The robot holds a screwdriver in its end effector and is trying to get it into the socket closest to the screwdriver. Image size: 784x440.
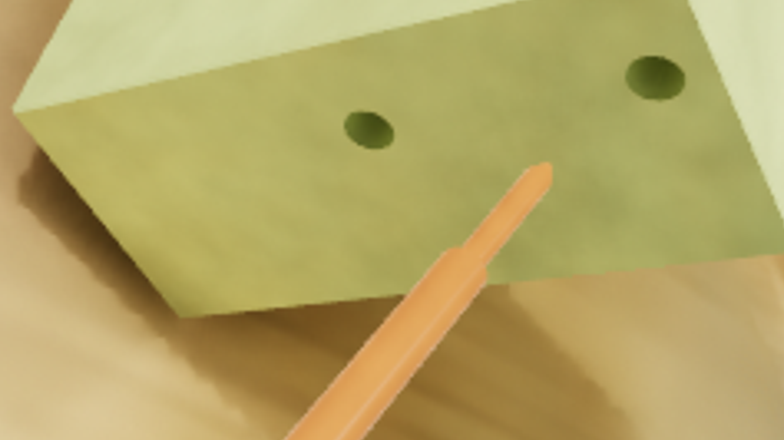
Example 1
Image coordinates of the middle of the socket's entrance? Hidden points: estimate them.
(655, 78)
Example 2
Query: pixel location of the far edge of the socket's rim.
(647, 99)
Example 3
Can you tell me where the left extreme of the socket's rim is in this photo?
(625, 70)
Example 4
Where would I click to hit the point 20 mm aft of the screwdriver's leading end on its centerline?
(433, 304)
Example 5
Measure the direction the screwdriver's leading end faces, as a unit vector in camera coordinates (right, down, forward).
[0.58, -0.68, 0.45]
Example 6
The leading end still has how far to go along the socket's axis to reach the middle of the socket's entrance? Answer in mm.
11 mm
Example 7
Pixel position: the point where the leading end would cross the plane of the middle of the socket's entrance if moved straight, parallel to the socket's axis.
(581, 74)
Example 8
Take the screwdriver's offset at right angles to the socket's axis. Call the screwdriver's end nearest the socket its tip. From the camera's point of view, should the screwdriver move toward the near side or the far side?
Toward the near side.
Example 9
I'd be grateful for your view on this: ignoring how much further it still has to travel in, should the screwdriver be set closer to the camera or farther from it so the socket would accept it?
closer
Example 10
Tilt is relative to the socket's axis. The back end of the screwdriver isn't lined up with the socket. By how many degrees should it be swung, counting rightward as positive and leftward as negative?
+15°
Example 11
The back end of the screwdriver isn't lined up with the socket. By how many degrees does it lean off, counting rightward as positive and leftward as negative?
-15°
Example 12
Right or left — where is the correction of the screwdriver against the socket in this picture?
Right
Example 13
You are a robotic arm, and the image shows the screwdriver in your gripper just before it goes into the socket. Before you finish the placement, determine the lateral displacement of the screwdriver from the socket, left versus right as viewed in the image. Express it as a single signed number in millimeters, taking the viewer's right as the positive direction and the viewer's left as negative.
-6 mm
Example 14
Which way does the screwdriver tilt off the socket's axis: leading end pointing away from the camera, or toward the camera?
Away
